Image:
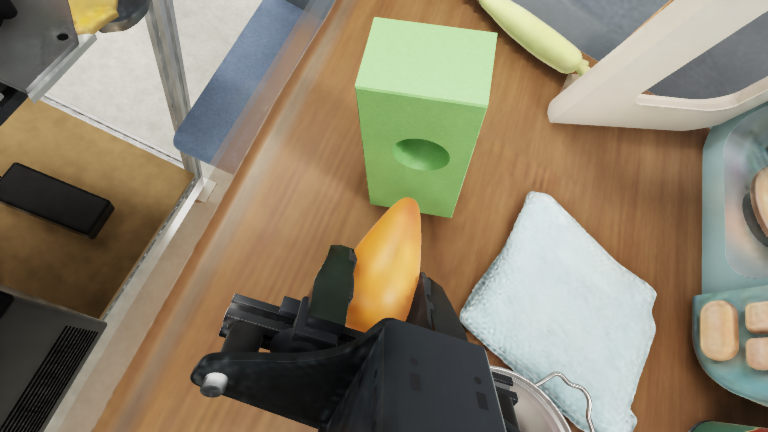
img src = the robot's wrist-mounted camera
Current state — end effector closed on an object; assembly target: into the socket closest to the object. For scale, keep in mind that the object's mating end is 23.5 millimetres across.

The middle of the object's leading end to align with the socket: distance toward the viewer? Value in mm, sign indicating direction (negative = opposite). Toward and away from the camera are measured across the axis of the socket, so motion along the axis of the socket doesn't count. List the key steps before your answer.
Leading end at (411, 198), socket at (420, 155)
Gap along the axis ≈ 18.7 mm
Pushed straight in, it lands at (418, 160)
Its miss has a component of 4.9 px away from the viewer
Scale that way ≈ 1.2 px/mm
Offset = 4.9 / 1.2 = 4.1 mm
So: 4.1
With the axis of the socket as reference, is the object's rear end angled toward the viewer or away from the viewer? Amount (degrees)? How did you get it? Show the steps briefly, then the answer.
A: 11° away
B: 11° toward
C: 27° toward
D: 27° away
If it were straight, the object would be seen about 65° from end-on
It's seen about 76° from end-on
Its rear end leans 76 - 65 = 11° away from the viewer, so its leading end points toward the viewer
So: A
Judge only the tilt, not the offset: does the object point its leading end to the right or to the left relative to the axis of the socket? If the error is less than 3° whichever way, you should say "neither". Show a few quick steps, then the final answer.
Leading end at (411, 198)
50 mm back along its center line: (367, 311)
If it were straight, that would be at (388, 316)
The difference has a component of 21.8 px to the left
At about 2.58 px/mm, that's 21.8 / 2.58 = 8.4 mm
Its rear end leans asin(8.4 / 50) = 10° that way, so its leading end points to the right
So: right
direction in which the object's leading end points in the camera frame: [0.36, -0.92, 0.18]
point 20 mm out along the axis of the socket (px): (412, 196)
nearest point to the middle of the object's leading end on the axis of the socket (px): (413, 194)
